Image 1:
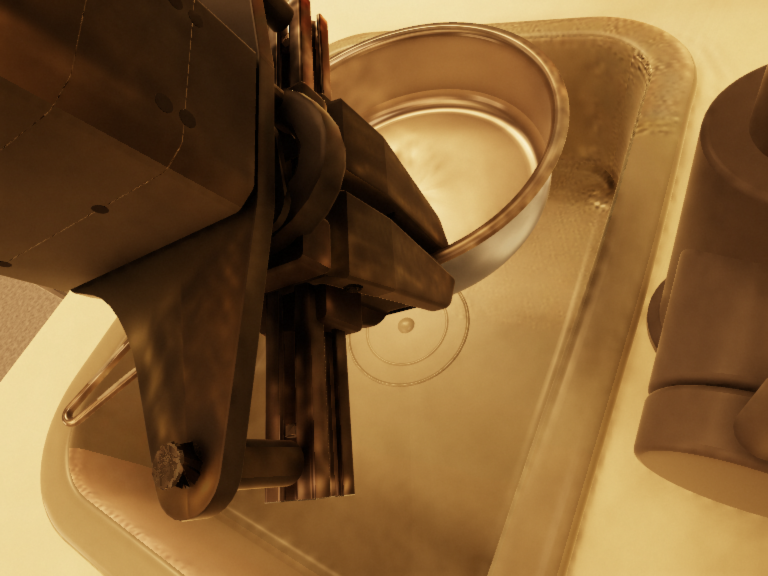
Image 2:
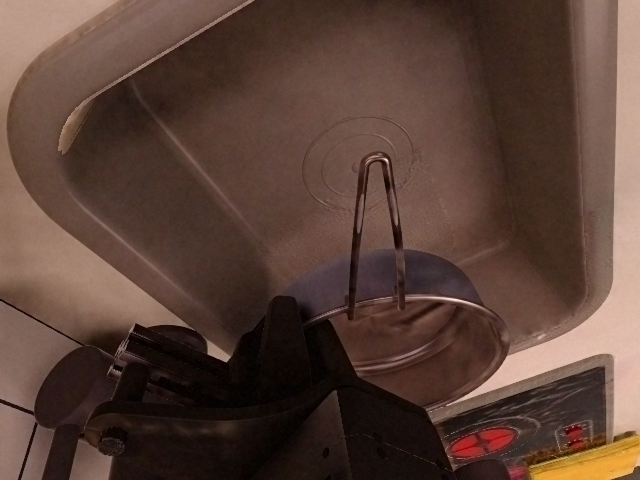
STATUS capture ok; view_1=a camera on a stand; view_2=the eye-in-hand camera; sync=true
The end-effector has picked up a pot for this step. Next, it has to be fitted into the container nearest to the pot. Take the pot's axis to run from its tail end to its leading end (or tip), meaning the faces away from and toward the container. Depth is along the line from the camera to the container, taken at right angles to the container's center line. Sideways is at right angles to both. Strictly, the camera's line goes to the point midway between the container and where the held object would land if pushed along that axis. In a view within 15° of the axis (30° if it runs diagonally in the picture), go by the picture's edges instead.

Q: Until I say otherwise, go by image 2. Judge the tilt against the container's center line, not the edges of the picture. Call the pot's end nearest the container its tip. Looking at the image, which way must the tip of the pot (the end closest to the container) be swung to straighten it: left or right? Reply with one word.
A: left
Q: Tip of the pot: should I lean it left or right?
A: Left.
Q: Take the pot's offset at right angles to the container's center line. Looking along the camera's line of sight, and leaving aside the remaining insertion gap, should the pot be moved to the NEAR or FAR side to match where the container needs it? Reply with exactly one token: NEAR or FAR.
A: NEAR
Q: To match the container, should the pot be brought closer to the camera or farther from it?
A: Closer
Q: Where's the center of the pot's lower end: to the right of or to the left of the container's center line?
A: left
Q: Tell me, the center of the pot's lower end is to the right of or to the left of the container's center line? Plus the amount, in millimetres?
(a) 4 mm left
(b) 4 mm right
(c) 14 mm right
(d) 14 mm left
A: d
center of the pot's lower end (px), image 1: [412, 196]
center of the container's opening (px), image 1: [353, 245]
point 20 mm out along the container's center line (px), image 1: [328, 209]
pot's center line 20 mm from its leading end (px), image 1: [394, 153]
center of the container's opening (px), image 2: [388, 260]
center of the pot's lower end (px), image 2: [369, 313]
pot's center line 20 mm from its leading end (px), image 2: [378, 354]
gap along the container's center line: 7 mm
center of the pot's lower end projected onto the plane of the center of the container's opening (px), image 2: [365, 300]
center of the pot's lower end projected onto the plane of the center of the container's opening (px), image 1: [418, 209]
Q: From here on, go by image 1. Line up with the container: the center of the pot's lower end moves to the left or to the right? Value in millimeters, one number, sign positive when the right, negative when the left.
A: -26
